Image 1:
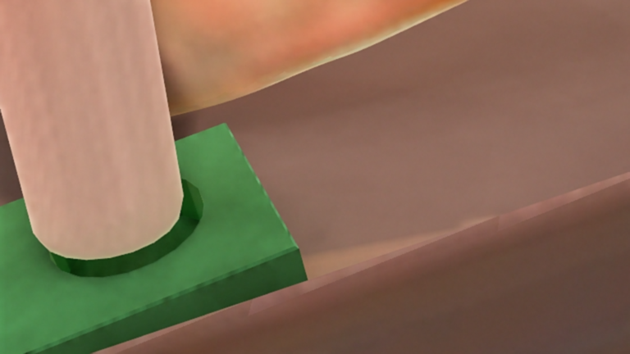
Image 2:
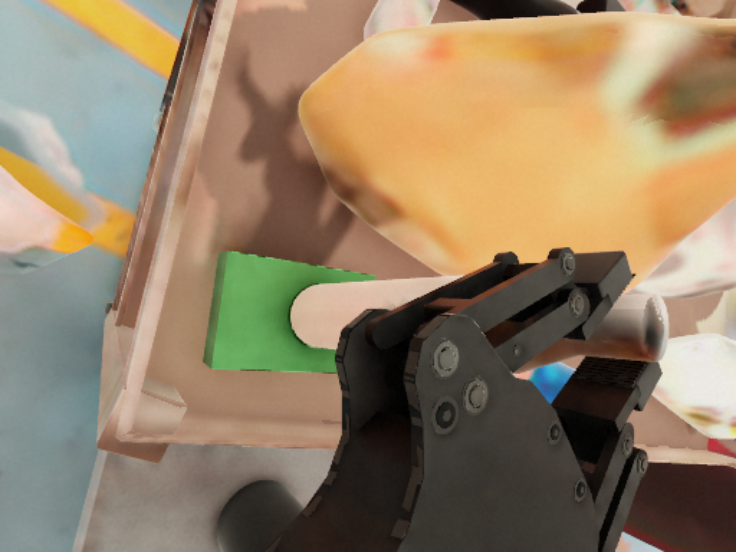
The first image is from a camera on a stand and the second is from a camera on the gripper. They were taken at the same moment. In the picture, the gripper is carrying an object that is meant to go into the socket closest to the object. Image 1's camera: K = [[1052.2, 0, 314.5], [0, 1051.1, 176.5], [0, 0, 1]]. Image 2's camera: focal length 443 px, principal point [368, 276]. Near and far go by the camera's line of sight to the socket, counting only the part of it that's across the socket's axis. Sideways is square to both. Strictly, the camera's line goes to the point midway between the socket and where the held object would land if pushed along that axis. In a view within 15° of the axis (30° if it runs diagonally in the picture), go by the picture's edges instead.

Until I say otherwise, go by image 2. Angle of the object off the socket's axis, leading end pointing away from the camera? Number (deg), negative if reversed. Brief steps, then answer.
If it were straight, the object would be seen about 24° from end-on
It's seen about 33° from end-on
Its tail end leans 33 - 24 = 9° farther from the camera, so its leading end points closer to the camera
So: -9

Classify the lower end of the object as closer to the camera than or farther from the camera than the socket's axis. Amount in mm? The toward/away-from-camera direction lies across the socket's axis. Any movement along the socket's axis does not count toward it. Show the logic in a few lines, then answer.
Image 2: leading end at [317, 315], socket at [320, 315]
Image 1: leading end at [110, 219], socket at [126, 223]
Let g be the gap along the axis, d the offset away from image 2's camera, and s the offset downward in image 2
s ≈ 0.2 mm
In image 2 it looks -1.7 mm out along the axis: 0.42 g + 0.91 d = -1.7
In image 1 it looks 2.1 mm out along the axis: 0.82 g - 0.04 d - 0.57 s = 2.1
Solving: g = 2.6 mm, d = -3.0 mm
So: Closer, 3.0 mm

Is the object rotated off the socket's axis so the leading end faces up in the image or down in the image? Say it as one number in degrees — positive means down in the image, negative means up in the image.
+4
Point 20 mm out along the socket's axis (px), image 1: [98, 155]
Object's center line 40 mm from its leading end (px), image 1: [76, 62]
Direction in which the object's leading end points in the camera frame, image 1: [0.08, 0.86, 0.51]
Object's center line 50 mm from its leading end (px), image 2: [377, 317]
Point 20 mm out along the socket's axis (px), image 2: [336, 318]
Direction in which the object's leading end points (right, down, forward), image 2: [-0.63, 0.05, 0.77]
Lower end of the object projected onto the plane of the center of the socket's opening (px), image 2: [315, 315]
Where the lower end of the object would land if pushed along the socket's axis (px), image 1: [113, 228]
